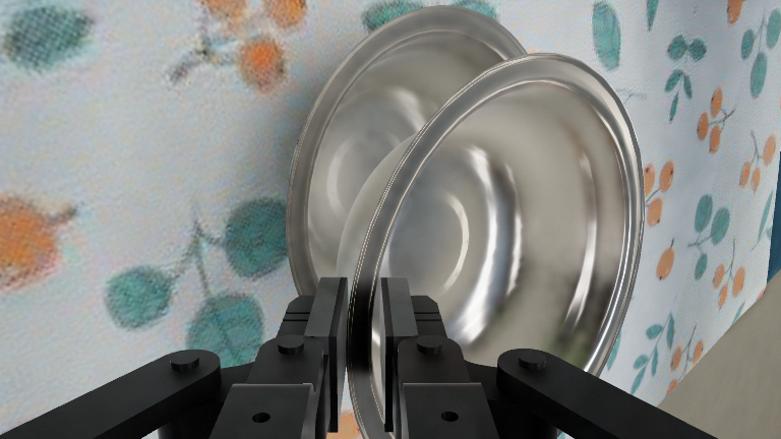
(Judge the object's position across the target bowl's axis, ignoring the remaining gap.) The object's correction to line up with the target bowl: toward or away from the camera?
Away
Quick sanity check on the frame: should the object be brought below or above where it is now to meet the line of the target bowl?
Above
